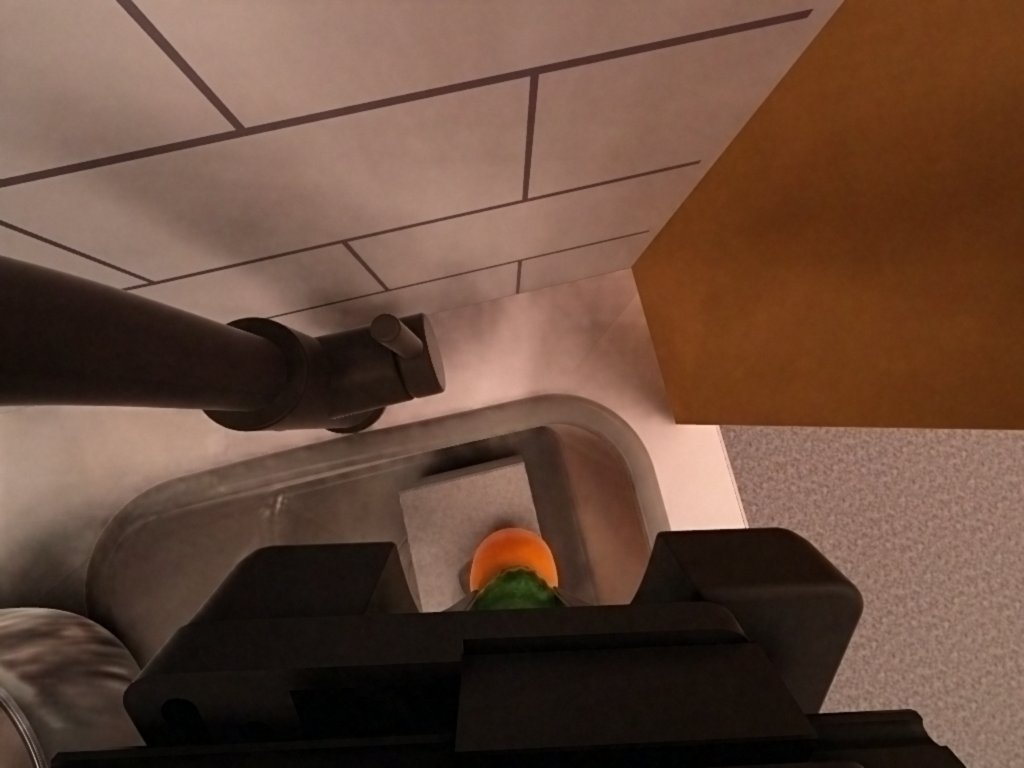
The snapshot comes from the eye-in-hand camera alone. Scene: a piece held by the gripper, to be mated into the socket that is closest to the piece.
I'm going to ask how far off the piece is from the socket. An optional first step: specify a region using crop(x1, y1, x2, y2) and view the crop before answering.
crop(390, 460, 610, 680)
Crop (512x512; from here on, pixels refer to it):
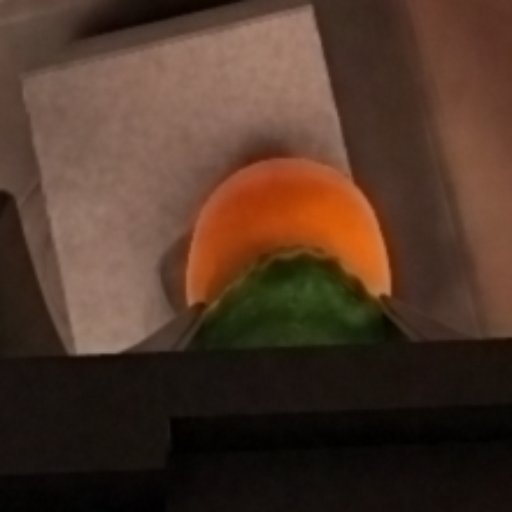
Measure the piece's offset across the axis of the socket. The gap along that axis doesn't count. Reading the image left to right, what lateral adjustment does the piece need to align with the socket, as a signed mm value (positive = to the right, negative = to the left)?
-9.9 mm
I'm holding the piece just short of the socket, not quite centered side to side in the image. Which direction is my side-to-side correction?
Leftward.
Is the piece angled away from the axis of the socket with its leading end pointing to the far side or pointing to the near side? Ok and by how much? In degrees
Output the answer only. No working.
Near side, 3°
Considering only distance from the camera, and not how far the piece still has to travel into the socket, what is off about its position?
It is too close to the camera
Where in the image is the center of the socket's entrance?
(236, 313)
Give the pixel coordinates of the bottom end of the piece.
(287, 250)
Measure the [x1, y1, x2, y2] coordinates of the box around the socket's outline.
[143, 216, 328, 411]
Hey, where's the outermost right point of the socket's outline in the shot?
(329, 315)
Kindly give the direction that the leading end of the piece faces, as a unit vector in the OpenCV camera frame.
[-0.01, 0.05, 1.00]
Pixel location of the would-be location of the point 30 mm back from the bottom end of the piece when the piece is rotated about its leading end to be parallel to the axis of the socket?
(290, 323)
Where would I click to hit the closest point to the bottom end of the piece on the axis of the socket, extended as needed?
(233, 337)
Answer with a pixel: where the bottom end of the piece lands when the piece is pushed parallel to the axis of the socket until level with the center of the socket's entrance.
(286, 231)
